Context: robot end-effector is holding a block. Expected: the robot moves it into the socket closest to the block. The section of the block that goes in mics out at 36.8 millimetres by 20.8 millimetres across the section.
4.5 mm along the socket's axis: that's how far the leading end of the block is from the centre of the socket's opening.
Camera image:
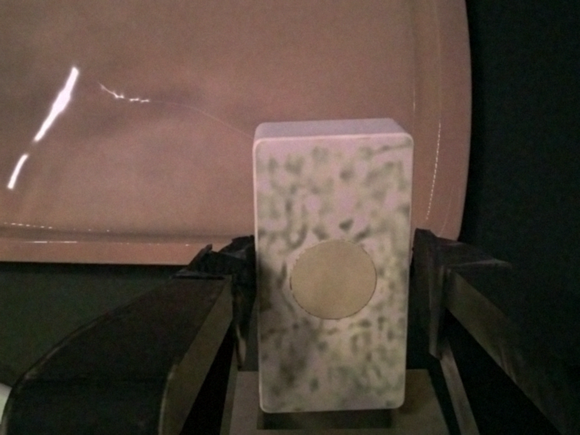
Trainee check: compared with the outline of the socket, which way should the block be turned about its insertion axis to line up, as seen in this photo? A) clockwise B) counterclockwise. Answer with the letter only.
A
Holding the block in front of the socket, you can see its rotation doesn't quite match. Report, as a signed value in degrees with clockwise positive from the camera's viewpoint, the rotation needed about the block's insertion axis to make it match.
+2 degrees
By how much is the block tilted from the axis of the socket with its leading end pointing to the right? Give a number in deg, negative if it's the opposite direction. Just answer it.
0
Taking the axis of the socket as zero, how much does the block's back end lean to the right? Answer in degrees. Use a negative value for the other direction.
0
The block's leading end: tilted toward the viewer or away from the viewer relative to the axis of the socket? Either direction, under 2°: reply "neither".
neither
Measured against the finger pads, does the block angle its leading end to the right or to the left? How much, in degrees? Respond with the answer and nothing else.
1° right
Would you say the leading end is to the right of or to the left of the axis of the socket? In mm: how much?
0.4 mm right
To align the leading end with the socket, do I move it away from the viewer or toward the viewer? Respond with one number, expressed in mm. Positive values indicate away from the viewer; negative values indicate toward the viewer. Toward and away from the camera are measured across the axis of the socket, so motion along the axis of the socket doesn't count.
-0.4
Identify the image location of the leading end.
(329, 388)
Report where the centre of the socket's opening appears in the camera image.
(327, 403)
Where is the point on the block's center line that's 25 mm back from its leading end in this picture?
(328, 304)
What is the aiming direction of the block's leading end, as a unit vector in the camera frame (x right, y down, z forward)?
[0.03, 0.95, 0.31]
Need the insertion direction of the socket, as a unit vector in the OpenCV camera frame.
[0.02, 0.94, 0.33]
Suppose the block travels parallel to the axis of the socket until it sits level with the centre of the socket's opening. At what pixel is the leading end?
(329, 402)
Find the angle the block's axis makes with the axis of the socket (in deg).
1
